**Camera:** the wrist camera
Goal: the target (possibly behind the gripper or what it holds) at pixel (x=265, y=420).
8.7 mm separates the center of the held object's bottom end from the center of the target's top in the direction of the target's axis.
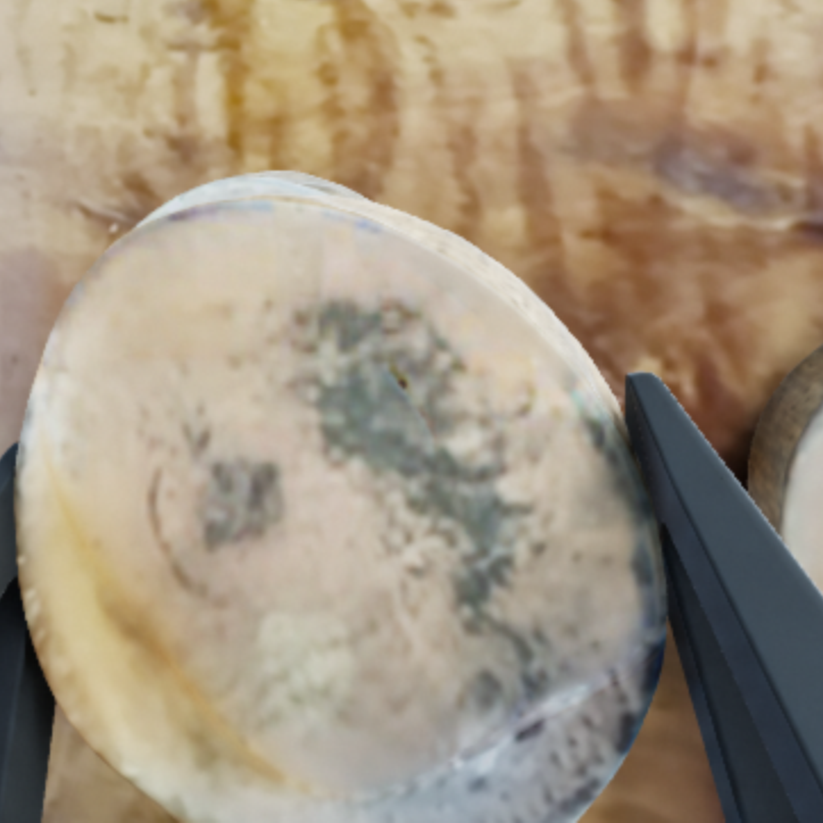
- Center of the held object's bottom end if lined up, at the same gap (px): [247, 434]
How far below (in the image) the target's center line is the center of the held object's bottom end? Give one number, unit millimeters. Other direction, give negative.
2
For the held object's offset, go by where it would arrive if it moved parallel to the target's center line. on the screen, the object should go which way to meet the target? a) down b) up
b
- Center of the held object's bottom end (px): [353, 455]
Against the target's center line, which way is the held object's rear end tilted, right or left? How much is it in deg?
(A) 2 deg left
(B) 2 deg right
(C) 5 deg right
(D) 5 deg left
C
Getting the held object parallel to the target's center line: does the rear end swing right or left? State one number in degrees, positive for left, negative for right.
5
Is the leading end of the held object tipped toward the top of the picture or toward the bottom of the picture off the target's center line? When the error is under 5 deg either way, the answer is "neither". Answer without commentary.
neither
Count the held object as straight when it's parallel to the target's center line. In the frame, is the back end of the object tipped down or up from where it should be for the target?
down
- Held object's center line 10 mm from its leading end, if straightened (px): [337, 475]
